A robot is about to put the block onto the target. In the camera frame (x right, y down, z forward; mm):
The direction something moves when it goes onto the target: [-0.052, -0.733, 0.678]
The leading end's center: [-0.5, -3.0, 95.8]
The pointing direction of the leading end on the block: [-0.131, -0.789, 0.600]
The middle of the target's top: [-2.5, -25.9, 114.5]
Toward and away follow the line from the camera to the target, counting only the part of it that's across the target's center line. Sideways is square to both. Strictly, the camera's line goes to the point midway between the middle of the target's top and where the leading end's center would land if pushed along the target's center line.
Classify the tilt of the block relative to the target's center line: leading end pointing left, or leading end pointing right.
left
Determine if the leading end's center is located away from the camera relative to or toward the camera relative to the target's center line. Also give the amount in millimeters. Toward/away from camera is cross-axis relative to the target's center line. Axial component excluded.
away, 1.8 mm
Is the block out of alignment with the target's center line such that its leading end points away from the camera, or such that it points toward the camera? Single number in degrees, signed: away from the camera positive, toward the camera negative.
-6
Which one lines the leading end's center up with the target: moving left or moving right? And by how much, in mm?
left, 0.4 mm
